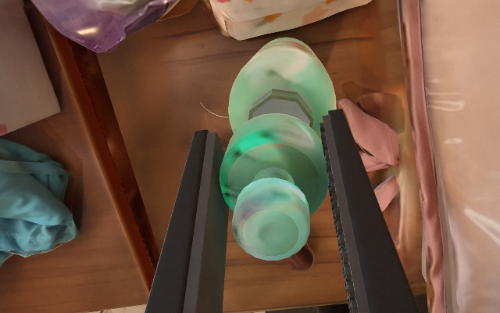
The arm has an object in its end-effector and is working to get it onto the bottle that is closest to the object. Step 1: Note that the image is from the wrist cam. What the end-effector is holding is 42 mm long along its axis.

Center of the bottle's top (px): (279, 128)
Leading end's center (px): (274, 160)
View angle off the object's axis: 25.2°
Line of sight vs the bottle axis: 15.3°
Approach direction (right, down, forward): [0.10, -0.33, 0.94]
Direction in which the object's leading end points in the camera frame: [0.08, -0.42, 0.91]
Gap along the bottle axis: 29 mm
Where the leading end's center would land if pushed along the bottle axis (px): (278, 135)
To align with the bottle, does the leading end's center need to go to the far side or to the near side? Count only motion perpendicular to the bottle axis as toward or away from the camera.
Near side
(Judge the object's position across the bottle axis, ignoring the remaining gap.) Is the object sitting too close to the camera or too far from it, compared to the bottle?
Too far
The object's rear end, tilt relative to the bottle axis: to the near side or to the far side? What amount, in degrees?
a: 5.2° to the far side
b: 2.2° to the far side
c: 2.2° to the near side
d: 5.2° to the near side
a
